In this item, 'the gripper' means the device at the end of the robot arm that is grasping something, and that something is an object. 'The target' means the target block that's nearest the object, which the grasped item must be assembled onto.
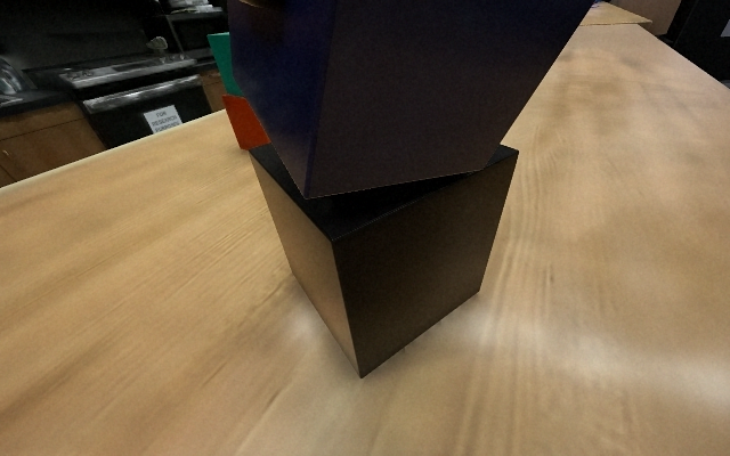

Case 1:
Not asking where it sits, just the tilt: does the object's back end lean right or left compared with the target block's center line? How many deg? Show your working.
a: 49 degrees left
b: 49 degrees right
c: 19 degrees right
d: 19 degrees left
Bottom at (357, 124)
20 mm back along its center line: (379, 35)
If it were straight, that would be at (349, 30)
The difference has a component of 30.1 px right
At about 4.69 px/mm, that's 30.1 / 4.69 = 6.4 mm
Its back end leans asin(6.4 / 20) = 19° that way, so its bottom points left
Final answer: c
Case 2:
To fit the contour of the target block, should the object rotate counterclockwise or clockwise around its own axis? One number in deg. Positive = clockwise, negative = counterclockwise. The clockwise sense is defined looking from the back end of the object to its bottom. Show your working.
Across its bottom, its midline runs from (260, 126) to (425, 123)
Matched to the target block, that would run from (262, 129) to (423, 120)
So it's rolled about 3° clockwise
Final answer: -3
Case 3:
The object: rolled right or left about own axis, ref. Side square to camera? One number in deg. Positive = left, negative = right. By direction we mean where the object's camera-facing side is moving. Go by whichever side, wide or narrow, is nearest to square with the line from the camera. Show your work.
Across its bottom, its midline runs from (260, 126) to (425, 123)
Square to the camera, that would run from (262, 96) to (445, 150)
So it's rolled about 36° right
Final answer: -36
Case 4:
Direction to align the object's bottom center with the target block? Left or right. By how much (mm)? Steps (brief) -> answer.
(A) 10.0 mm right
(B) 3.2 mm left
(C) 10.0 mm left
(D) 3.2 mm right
Bottom at (357, 124), target block at (370, 148)
Gap along the axis ≈ 13.4 mm
Pushed straight on, it lands at (361, 170)
Its miss has a component of 10.3 px left
Scale that way ≈ 3.2 px/mm
Offset = 10.3 / 3.2 = 3.2 mm
Final answer: D
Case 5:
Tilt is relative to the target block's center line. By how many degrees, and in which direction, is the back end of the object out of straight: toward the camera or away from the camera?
7°, toward the camera
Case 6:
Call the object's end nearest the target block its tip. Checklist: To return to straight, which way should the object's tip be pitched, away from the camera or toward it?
The tip should be pitched 7° toward the camera.
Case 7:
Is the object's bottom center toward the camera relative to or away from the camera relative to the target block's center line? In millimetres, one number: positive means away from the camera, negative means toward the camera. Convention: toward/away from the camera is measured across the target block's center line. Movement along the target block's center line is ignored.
-15.2
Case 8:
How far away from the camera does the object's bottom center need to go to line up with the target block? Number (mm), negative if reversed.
+15.2
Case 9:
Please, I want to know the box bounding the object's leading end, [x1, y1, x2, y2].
[232, 78, 483, 201]
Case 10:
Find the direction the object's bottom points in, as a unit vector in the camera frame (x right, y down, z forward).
[-0.25, 0.68, 0.69]
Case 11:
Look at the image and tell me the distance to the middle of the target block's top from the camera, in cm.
9.6 cm
